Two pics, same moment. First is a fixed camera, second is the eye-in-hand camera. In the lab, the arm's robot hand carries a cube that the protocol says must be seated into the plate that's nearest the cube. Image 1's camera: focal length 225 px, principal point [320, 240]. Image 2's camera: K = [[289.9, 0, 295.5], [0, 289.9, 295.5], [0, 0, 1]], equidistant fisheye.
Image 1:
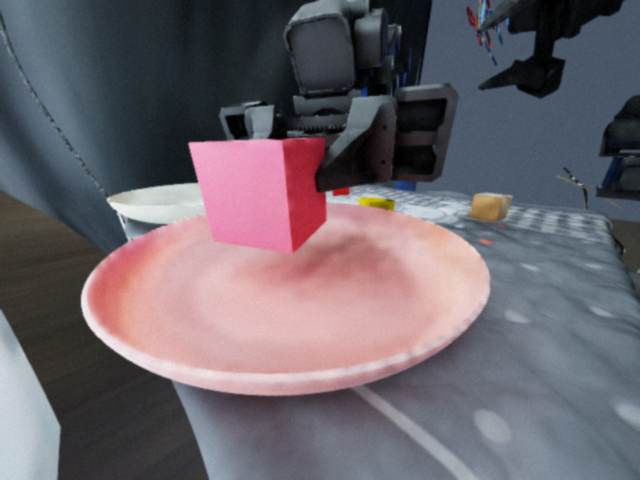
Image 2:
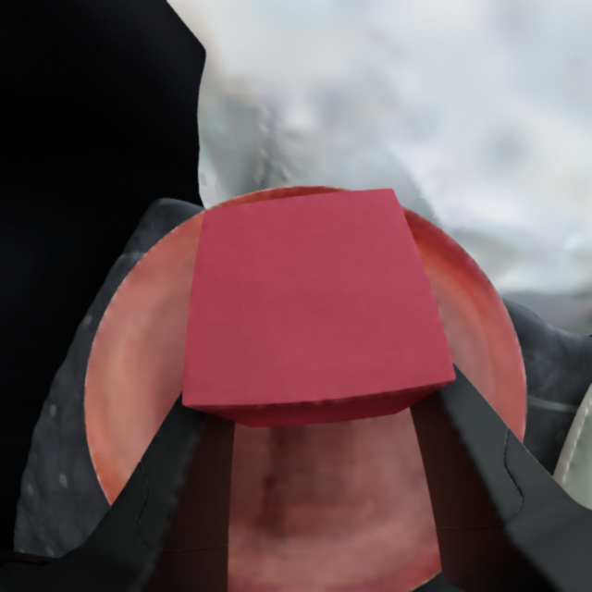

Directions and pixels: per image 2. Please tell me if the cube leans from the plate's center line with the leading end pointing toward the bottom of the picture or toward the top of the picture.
Down

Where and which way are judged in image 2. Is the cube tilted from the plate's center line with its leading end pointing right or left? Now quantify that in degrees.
0 degrees

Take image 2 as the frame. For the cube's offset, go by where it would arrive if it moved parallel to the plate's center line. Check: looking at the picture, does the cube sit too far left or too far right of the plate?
Too far right

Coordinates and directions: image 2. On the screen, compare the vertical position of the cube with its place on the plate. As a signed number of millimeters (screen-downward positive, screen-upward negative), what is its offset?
-10.0 mm

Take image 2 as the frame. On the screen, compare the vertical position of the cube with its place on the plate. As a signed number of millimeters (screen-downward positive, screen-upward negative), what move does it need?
+10.0 mm
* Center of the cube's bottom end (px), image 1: [275, 230]
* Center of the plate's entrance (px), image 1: [299, 233]
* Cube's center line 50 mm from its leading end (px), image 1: [264, 141]
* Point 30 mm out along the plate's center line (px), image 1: [298, 185]
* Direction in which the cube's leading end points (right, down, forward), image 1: [0.03, 0.91, 0.42]
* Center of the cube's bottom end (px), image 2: [317, 354]
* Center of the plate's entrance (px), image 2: [286, 383]
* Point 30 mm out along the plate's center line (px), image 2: [269, 368]
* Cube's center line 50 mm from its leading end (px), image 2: [306, 278]
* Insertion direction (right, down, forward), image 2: [0.11, 0.42, 0.90]
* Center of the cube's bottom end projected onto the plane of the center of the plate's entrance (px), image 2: [317, 356]
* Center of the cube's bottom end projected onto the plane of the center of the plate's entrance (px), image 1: [275, 235]
